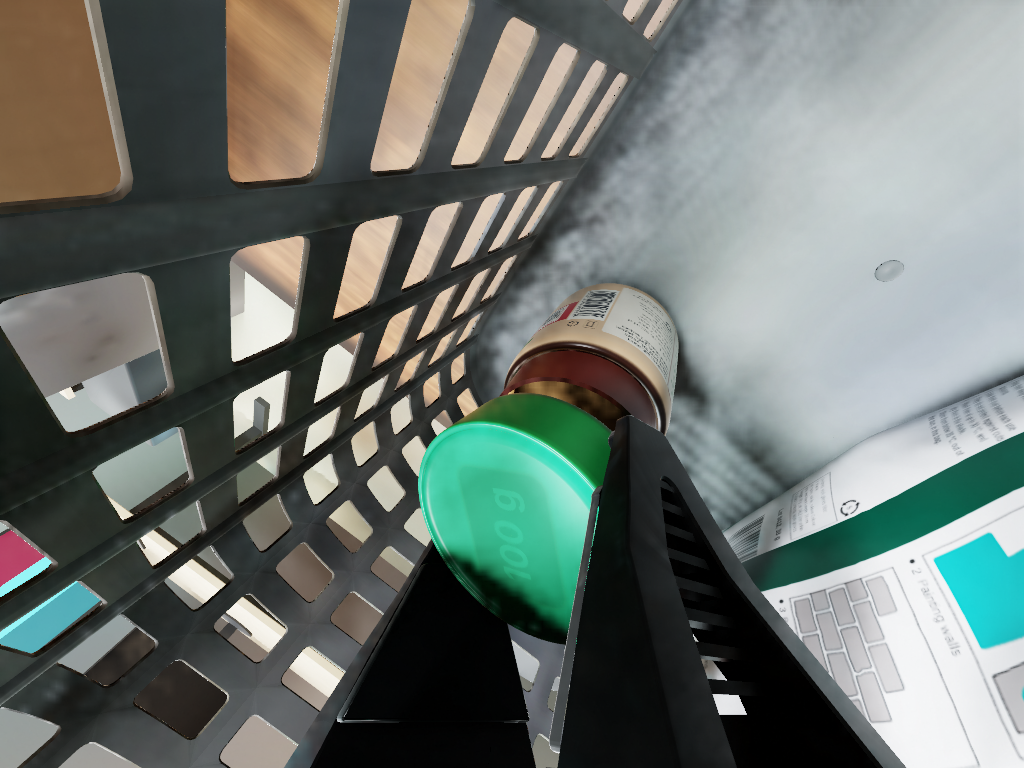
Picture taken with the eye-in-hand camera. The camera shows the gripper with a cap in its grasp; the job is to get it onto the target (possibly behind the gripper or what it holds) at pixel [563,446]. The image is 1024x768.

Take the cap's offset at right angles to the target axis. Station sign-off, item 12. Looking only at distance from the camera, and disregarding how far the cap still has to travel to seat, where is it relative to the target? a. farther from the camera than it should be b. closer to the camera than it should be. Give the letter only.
b
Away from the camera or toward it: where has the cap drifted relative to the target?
Toward it
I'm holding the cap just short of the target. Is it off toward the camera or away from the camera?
It's off toward the camera.
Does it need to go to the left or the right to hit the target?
left
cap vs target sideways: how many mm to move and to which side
0.7 mm, left
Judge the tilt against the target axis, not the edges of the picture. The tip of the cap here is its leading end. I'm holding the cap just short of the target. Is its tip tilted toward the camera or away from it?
Away from the camera.
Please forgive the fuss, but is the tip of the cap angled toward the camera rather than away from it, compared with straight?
No
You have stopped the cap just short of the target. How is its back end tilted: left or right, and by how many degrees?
Left, 12°
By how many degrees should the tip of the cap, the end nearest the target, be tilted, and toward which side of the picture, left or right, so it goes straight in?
12° to the left
